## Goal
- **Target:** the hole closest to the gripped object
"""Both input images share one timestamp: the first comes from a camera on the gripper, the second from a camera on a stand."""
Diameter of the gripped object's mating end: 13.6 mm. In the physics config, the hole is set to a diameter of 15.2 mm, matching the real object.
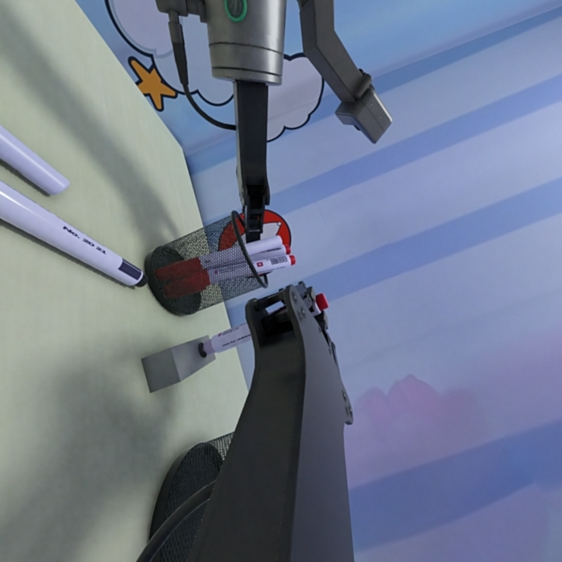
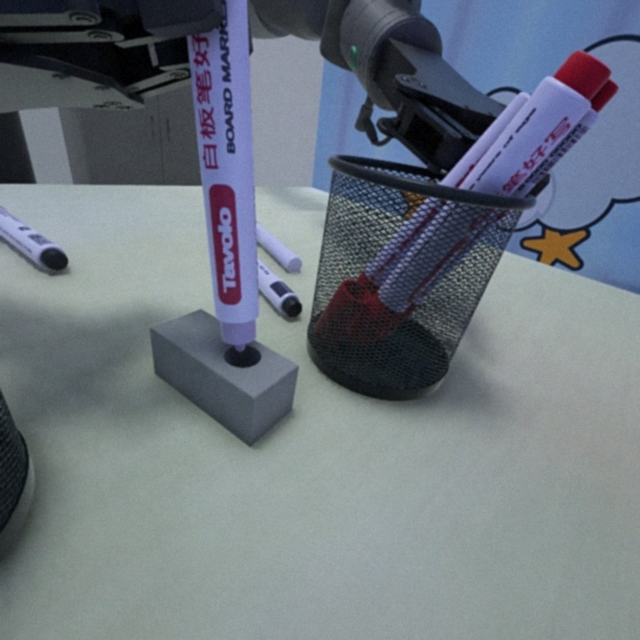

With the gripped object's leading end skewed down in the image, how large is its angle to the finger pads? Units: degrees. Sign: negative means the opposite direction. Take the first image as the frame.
+0.2
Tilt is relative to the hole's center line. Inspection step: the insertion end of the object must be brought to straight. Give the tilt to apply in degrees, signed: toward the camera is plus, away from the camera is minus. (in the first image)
9.3°
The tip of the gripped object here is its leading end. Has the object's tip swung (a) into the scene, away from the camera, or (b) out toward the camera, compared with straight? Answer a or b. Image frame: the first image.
a
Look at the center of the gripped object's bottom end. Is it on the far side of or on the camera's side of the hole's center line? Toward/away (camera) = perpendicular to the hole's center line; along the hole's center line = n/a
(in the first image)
camera's side
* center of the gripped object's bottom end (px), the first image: [203, 349]
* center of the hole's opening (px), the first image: [202, 350]
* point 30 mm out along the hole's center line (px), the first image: [231, 339]
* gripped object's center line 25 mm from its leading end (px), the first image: [224, 340]
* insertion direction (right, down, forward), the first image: [-0.93, 0.37, 0.06]
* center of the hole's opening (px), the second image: [242, 356]
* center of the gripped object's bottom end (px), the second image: [240, 350]
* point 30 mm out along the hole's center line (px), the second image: [246, 291]
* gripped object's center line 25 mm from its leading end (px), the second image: [236, 294]
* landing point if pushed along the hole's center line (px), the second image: [240, 353]
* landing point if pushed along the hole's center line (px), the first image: [201, 350]
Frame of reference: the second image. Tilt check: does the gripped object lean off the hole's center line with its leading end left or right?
right
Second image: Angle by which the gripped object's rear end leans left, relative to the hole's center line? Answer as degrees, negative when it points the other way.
+5.9
